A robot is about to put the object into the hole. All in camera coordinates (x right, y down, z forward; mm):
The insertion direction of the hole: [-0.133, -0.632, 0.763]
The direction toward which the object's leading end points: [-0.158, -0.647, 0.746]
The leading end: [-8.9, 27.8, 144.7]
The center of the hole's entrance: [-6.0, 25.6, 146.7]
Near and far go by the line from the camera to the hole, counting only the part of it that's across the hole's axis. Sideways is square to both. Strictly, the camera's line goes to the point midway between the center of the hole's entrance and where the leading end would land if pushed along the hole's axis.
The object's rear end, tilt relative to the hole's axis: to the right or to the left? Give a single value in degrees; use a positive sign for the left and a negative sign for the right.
-1.4
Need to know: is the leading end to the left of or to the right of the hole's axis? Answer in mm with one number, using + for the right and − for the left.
-3
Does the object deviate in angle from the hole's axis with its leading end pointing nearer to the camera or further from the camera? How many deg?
1.3° nearer
